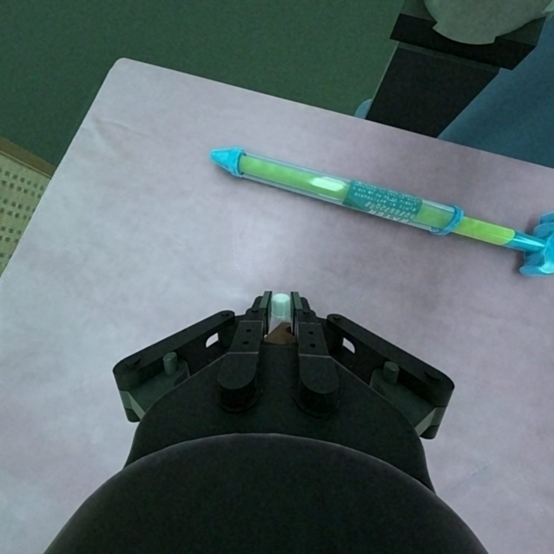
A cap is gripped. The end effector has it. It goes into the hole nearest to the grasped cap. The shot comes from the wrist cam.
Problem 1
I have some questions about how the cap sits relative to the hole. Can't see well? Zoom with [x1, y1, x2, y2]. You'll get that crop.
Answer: [240, 270, 340, 370]
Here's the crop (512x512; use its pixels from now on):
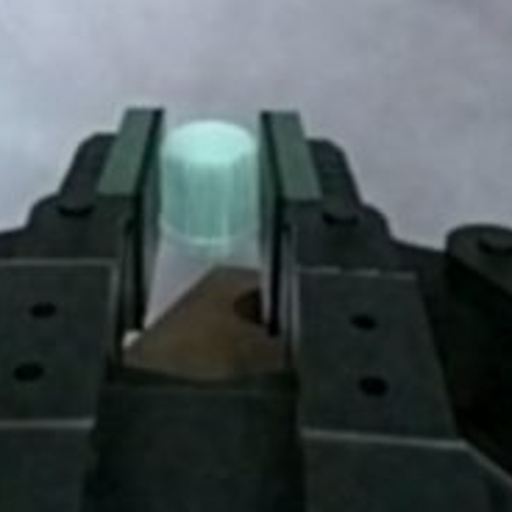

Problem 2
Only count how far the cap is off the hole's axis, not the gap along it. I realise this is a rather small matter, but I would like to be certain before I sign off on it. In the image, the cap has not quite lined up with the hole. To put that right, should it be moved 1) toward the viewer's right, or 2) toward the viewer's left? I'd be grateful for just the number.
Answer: 1

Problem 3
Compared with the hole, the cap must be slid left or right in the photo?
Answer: Right
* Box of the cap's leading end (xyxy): [159, 199, 261, 257]

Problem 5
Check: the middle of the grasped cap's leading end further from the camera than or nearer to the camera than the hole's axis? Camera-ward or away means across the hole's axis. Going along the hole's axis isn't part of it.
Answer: Nearer

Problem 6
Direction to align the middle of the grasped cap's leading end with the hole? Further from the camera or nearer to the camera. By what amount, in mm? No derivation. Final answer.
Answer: Further, 3.3 mm
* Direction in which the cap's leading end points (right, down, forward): [0.03, 0.93, 0.36]
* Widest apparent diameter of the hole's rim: 105 px
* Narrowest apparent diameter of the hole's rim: 44 px
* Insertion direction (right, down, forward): [0.05, 0.99, 0.11]
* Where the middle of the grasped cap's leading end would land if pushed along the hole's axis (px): (214, 314)
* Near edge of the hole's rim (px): (287, 328)
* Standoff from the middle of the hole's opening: 15.8 mm
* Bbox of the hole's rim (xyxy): [232, 284, 337, 328]

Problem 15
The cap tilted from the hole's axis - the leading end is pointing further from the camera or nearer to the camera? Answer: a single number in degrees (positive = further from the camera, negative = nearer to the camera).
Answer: 15
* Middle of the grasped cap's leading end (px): (210, 227)
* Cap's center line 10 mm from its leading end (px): (209, 176)
